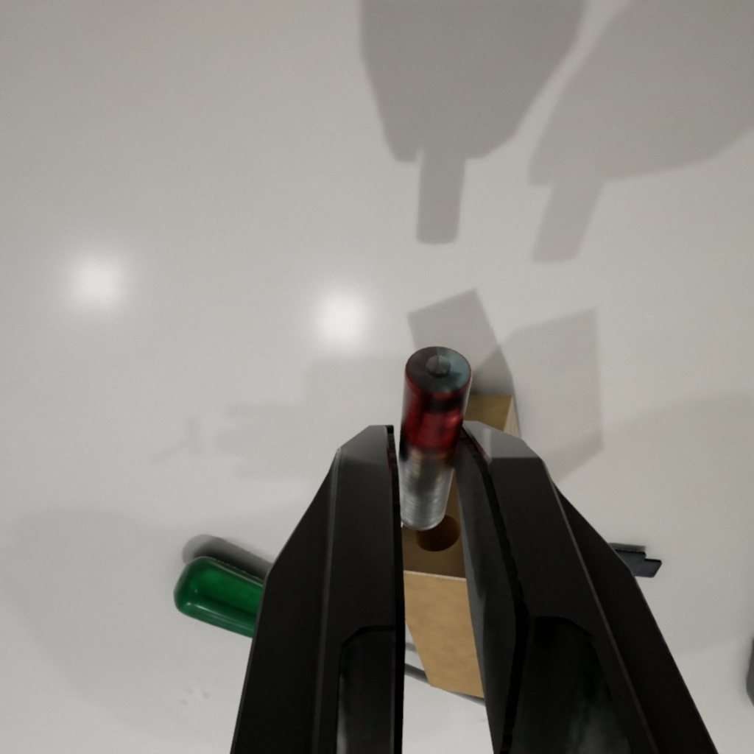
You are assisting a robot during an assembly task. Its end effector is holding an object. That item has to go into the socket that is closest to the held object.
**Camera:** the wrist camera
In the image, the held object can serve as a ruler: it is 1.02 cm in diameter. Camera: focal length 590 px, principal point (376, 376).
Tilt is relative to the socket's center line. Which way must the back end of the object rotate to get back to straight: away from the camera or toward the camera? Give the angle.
Away from the camera, 17°

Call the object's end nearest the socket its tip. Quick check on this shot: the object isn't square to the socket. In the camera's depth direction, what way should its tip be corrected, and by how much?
Toward the camera, 17°

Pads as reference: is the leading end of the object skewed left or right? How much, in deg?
0°

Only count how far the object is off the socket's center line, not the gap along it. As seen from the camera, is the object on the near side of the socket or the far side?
near
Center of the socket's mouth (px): (437, 532)
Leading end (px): (419, 509)
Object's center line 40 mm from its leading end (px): (436, 382)
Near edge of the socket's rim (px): (442, 550)
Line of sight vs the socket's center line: 41°
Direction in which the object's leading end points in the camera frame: [-0.01, 0.66, 0.75]
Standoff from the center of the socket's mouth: 18 mm
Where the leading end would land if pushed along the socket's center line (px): (436, 563)
